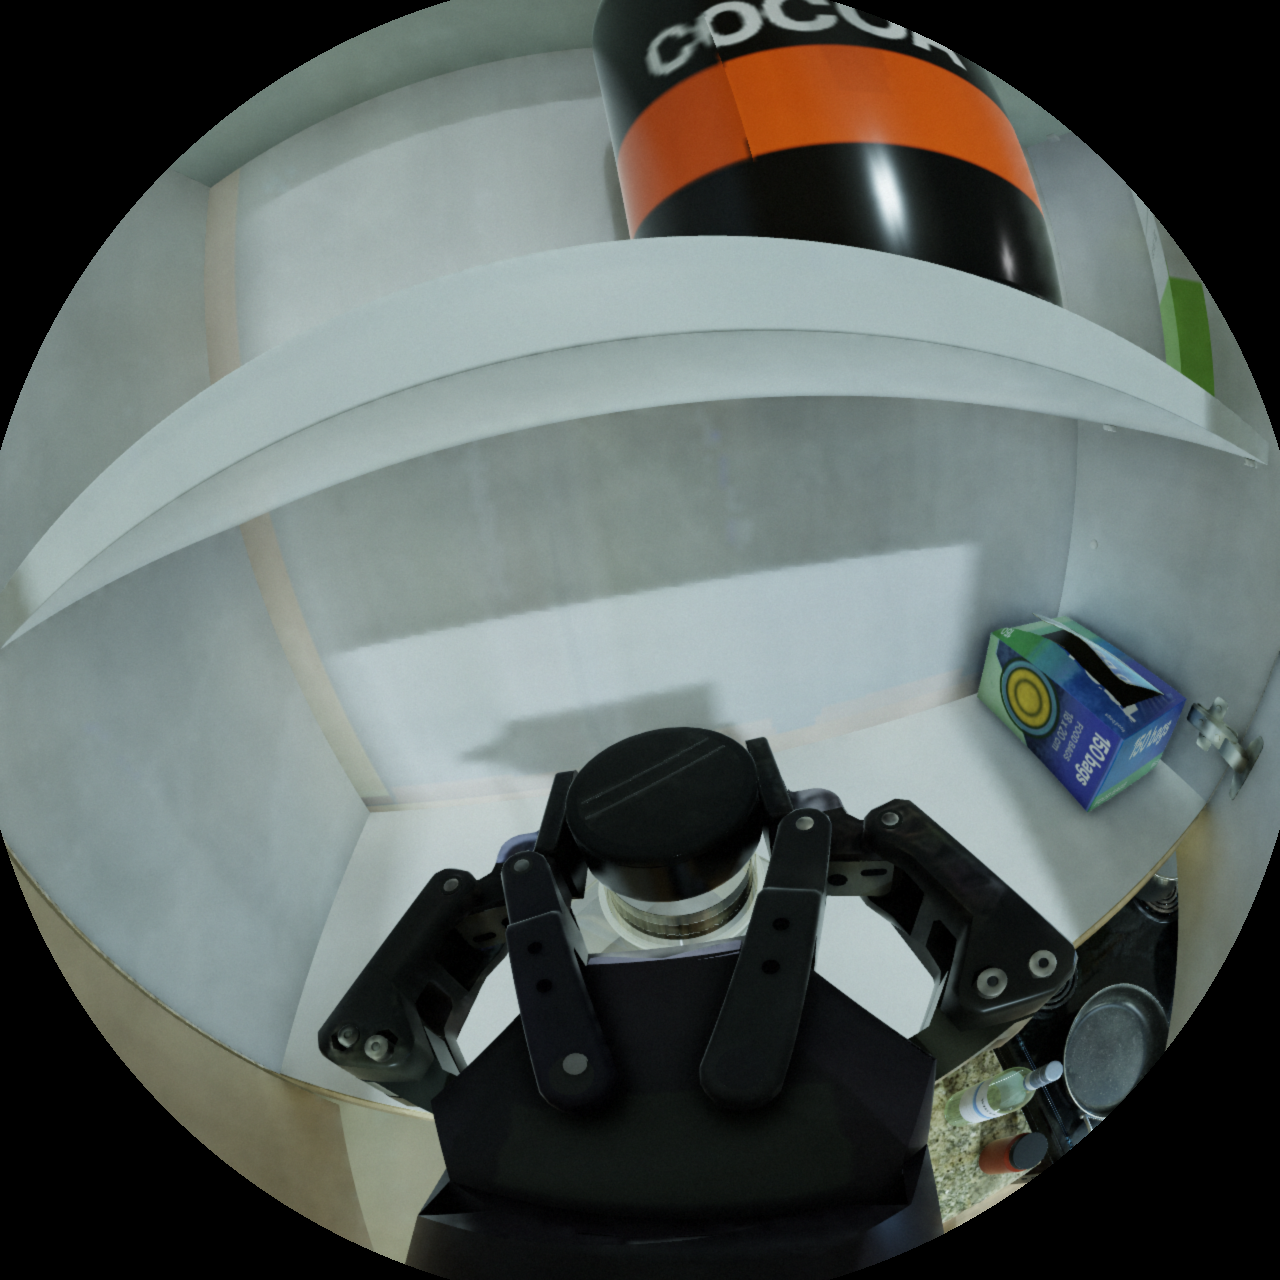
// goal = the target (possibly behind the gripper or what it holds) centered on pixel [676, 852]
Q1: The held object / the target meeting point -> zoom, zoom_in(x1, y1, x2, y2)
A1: zoom_in(550, 660, 840, 950)
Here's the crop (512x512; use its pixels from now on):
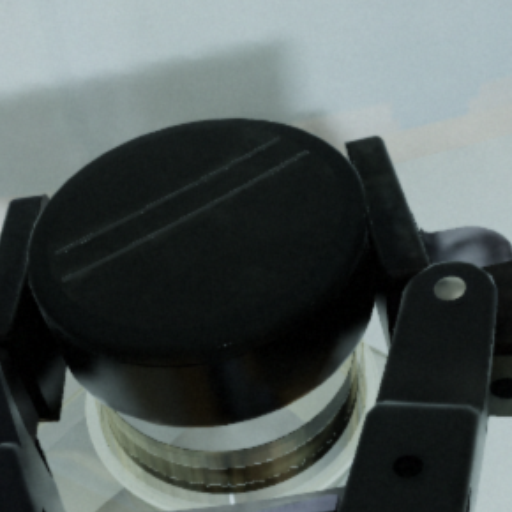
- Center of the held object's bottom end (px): (214, 298)
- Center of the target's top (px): (223, 340)
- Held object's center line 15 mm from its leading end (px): (197, 236)
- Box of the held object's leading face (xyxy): [59, 194, 376, 430]
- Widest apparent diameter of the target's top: 279 px
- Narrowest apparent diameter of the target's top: 213 px
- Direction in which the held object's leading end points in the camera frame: [0.22, 0.90, 0.38]
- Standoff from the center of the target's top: 9.2 mm
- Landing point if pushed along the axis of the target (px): (219, 330)
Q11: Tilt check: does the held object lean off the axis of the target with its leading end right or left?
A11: Right
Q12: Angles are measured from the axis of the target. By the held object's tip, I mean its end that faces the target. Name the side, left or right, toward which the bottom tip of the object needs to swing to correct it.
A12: left
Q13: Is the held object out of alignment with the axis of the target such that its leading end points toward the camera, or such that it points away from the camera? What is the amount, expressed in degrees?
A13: Toward, 3°
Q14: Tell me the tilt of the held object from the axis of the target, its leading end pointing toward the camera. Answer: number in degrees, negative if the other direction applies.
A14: 3
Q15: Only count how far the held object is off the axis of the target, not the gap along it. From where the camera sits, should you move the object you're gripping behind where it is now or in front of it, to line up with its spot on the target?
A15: In front
